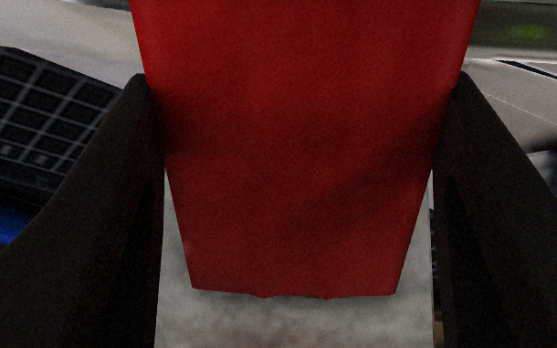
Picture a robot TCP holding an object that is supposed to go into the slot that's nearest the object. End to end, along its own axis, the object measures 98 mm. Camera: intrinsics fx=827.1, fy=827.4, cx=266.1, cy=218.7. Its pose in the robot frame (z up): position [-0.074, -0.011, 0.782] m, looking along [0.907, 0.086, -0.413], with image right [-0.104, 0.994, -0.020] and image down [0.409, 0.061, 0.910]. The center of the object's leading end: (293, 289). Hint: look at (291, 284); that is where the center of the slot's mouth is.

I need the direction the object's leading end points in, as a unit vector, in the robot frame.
[0.99, 0.12, 0.09]
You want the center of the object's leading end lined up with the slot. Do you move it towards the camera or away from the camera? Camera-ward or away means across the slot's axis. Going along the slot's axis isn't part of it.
away
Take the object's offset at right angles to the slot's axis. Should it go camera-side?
No.
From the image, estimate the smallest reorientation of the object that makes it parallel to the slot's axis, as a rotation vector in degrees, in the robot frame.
[0, 5, -5]
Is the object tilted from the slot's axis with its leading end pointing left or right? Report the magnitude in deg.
6° right
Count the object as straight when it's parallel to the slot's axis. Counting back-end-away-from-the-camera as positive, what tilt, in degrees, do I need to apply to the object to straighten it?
-4 degrees
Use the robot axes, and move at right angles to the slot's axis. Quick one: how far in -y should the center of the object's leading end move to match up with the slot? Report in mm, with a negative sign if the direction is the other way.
-0.4
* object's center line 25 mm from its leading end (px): (294, 234)
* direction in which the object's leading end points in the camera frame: [0.01, 0.49, 0.87]
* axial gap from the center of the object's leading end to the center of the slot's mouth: 8.3 mm
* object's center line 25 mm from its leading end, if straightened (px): (305, 245)
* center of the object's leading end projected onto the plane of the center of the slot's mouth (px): (289, 302)
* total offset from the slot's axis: 4.2 mm
